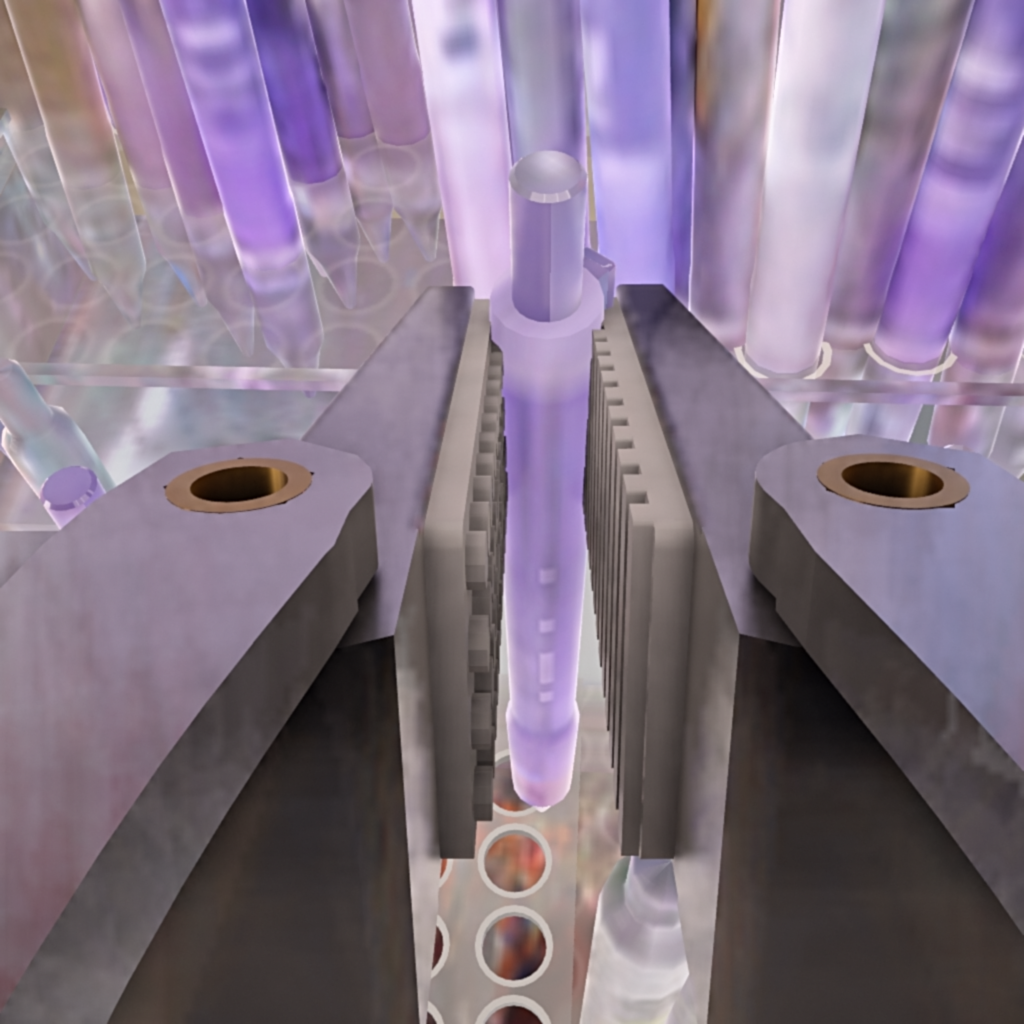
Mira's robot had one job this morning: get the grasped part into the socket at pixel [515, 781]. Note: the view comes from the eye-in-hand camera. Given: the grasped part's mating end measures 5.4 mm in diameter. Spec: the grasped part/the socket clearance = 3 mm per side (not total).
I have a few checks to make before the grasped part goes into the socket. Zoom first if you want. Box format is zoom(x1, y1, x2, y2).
zoom(440, 720, 620, 900)
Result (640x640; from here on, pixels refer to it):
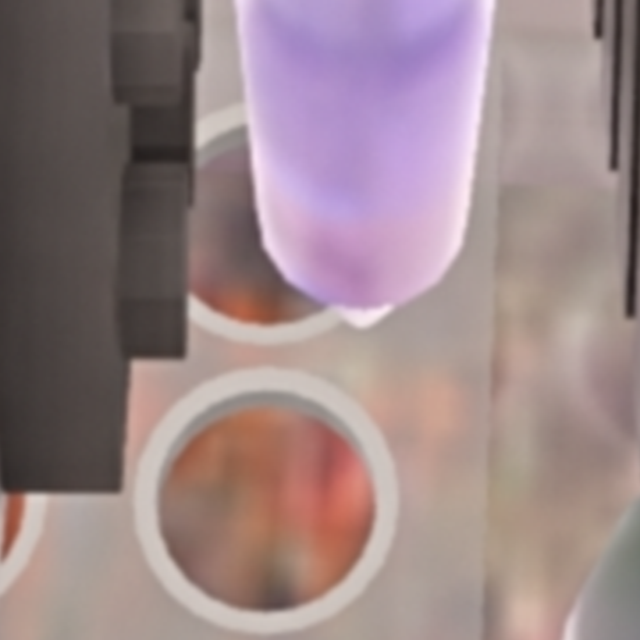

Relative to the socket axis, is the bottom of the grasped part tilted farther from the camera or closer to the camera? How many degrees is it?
Farther, 1.4°

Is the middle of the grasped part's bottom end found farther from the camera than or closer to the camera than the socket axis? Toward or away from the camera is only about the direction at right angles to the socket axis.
Closer

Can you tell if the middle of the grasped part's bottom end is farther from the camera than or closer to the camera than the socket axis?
Closer

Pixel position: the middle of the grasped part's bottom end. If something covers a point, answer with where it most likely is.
x=361, y=314

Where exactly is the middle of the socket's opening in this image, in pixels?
x=268, y=220

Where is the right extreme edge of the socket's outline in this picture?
x=375, y=214

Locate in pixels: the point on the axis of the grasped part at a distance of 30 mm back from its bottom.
x=363, y=102

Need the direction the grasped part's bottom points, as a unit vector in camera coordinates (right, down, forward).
[0.02, 0.56, 0.83]

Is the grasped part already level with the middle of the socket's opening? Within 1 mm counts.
Yes

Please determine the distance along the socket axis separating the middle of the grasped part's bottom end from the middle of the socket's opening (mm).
0.7 mm

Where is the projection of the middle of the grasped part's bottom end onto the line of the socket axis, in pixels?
x=268, y=215

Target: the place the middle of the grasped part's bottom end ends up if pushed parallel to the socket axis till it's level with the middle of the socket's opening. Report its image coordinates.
x=361, y=319
